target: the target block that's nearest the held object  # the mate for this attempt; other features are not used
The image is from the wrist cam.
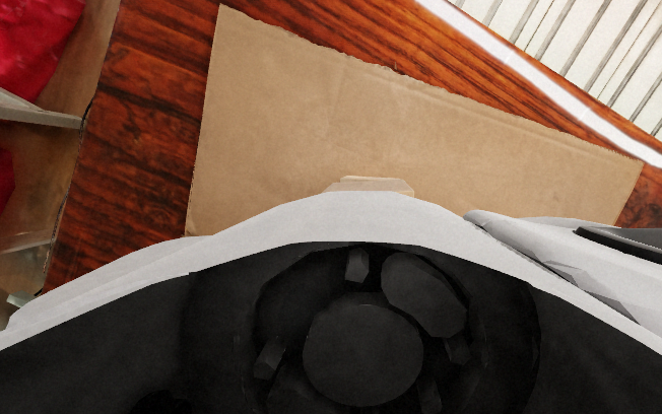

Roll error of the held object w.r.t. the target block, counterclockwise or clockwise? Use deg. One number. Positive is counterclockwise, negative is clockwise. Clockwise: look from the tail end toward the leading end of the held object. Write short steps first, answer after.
Across its leading end, its midline runs from (336,218) to (403,214)
Matched to the target block, that would run from (336,215) to (403,217)
So it's rolled about 6° counterclockwise
=> 6
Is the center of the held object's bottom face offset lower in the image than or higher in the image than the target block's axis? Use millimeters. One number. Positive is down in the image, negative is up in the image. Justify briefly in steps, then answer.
Leading end at (370,216), target block at (371,213)
Gap along the axis ≈ 10.3 mm
Pushed straight on, it lands at (370,214)
Its miss has a component of 1.2 px down in the image
Scale that way ≈ 1.09 px/mm
Offset = 1.2 / 1.09 = 1.1 mm
=> 1.1
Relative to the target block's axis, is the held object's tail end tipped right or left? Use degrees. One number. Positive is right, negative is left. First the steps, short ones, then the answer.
Leading end at (370,216)
10 mm back along its center line: (370,219)
If it were straight, that would be at (370,218)
The difference has a component of 0.1 px right
At about 1.22 px/mm, that's 0.1 / 1.22 = 0.1 mm
Its tail end leans asin(0.1 / 10) = 1° that way, so its leading end points left
=> 1
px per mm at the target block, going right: 1.1
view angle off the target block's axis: 10°
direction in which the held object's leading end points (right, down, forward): [-0.05, -0.30, 0.95]
